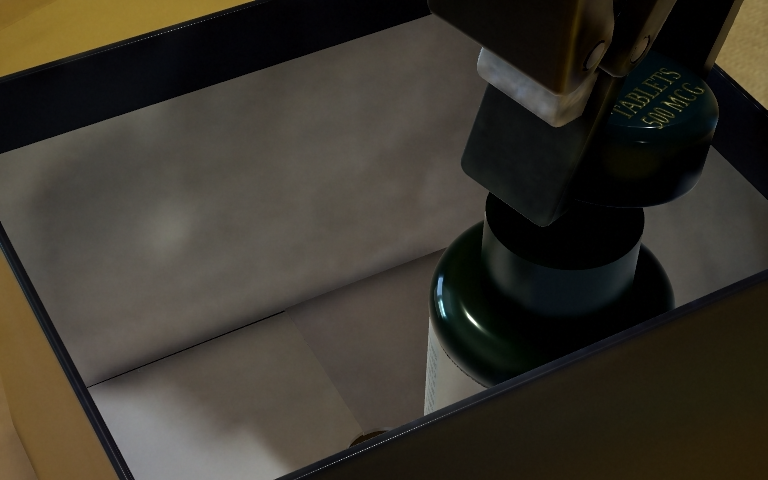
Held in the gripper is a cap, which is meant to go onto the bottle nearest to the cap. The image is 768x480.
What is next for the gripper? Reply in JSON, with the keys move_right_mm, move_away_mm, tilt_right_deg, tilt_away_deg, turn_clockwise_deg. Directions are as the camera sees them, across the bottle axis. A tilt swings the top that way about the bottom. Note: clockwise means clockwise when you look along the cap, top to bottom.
{"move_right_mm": -5.2, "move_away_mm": -12.4, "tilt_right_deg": -4, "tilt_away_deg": -11, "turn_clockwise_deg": 0}
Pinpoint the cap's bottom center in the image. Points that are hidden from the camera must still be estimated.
(601, 152)
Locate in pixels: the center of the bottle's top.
(564, 212)
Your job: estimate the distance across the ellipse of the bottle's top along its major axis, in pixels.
160
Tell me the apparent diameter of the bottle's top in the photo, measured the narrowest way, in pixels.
110
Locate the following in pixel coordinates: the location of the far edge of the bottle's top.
(573, 158)
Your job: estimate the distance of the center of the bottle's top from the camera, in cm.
28.8 cm
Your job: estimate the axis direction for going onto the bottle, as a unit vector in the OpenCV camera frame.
[-0.02, 0.70, 0.72]
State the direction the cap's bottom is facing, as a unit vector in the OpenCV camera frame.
[-0.12, 0.81, 0.58]
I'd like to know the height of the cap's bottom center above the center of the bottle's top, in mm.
5.4
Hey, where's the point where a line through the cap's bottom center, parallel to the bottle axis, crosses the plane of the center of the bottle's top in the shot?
(597, 173)
